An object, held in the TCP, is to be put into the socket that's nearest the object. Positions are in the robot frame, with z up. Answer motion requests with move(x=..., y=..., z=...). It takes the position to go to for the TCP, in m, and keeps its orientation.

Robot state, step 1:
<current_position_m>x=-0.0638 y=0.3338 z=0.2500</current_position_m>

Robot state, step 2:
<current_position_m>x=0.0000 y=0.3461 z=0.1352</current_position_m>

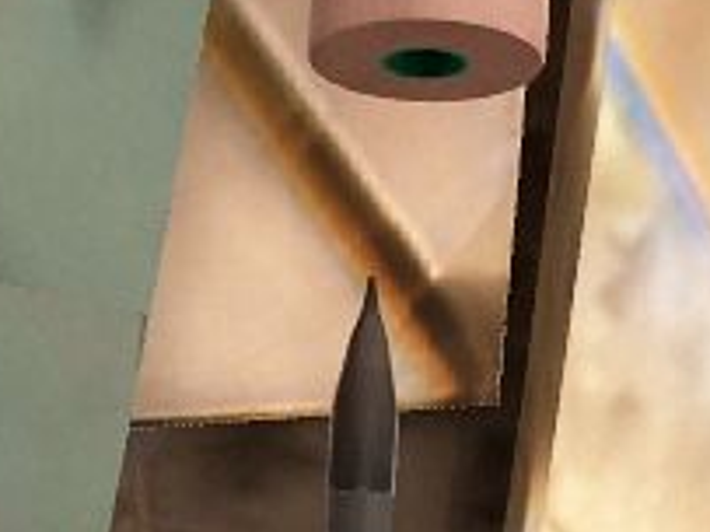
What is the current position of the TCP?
x=0.0000 y=0.3461 z=0.1352
